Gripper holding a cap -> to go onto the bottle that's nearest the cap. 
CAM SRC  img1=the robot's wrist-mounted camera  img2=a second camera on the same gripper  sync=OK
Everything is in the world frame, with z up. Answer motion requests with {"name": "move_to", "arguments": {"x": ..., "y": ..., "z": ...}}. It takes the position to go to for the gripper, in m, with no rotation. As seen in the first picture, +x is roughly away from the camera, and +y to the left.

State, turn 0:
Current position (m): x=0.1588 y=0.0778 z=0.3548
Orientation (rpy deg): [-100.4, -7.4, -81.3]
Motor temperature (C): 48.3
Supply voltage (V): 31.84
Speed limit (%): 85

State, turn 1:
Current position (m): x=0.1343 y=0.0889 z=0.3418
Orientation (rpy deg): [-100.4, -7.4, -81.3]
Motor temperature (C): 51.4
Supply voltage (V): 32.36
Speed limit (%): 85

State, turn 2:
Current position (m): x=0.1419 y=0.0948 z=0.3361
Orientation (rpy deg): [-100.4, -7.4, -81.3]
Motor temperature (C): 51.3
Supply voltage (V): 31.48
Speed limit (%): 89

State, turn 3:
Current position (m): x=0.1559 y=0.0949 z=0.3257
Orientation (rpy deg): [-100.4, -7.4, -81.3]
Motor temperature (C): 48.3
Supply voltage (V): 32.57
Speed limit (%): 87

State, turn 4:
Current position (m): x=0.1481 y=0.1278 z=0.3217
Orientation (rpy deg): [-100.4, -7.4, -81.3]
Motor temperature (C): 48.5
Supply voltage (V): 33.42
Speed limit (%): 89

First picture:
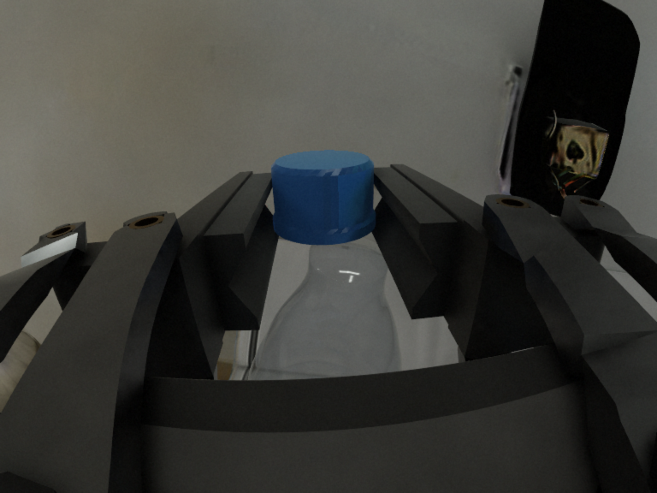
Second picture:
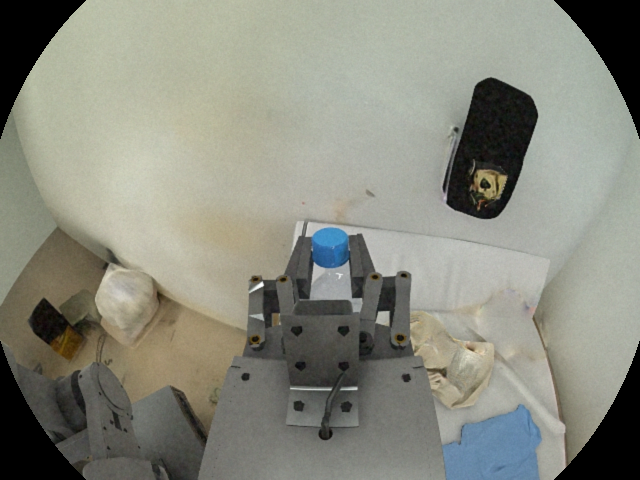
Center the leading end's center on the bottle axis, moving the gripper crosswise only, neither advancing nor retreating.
{"name": "move_to", "arguments": {"x": 0.1422, "y": 0.1184, "z": 0.3217}}

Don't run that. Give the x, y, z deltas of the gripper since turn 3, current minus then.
x=-0.0078 y=0.0329 z=-0.0040

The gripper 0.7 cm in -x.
{"name": "move_to", "arguments": {"x": 0.1411, "y": 0.1278, "z": 0.3217}}
